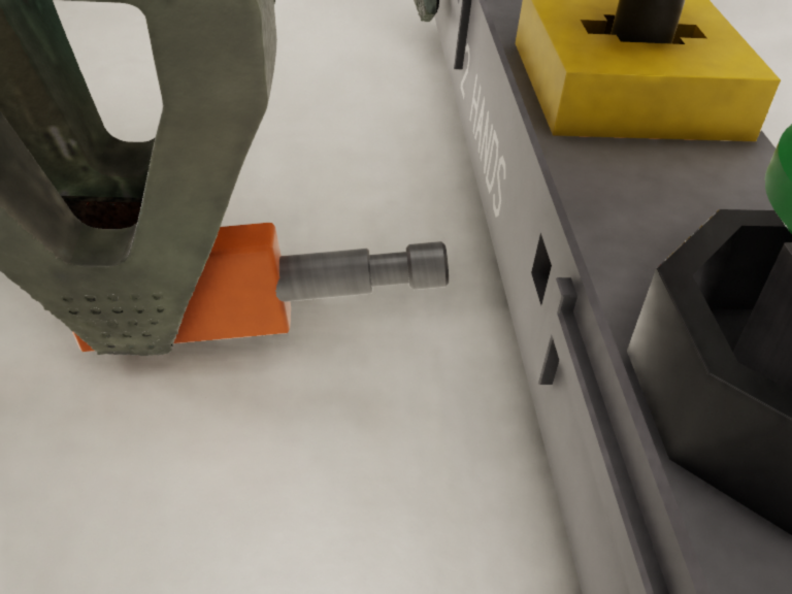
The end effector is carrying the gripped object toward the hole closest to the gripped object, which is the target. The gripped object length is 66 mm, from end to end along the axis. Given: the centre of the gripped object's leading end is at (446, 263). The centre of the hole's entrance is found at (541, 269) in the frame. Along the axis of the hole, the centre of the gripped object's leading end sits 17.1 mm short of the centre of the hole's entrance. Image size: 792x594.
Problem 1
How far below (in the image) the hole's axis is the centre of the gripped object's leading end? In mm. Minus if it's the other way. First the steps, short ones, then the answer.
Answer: Leading end at (446, 263), hole at (541, 269)
Gap along the axis ≈ 17.1 mm
Pushed straight in, it lands at (543, 264)
Its miss has a component of 4.7 px toward the top of the picture
Scale that way ≈ 5.68 px/mm
Offset = 4.7 / 5.68 = 0.8 mm
Answer: -0.8
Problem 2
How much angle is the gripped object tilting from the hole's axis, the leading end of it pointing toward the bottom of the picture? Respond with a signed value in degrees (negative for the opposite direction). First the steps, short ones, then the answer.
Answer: Leading end at (446, 263)
30 mm back along its center line: (274, 279)
If it were straight, that would be at (272, 262)
The difference has a component of 17.1 px toward the bottom of the picture
At about 5.83 px/mm, that's 17.1 / 5.83 = 2.9 mm
Its rear end leans asin(2.9 / 30) = 6° that way, so its leading end points toward the top of the picture
Answer: -6
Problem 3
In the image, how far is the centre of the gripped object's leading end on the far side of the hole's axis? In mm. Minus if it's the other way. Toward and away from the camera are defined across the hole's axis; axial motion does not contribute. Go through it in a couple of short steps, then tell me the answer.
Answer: Leading end at (446, 263), hole at (541, 269)
Gap along the axis ≈ 17.1 mm
Pushed straight in, it lands at (543, 264)
Its miss has a component of 2.1 px to the near side
Scale that way ≈ 1.52 px/mm
Offset = 2.1 / 1.52 = 1.4 mm
Answer: -1.4
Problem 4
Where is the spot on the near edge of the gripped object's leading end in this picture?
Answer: (448, 264)
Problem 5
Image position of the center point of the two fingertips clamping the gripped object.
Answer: (140, 328)
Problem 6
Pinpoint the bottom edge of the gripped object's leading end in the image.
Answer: (448, 286)
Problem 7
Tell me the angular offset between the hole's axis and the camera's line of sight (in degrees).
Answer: 75°
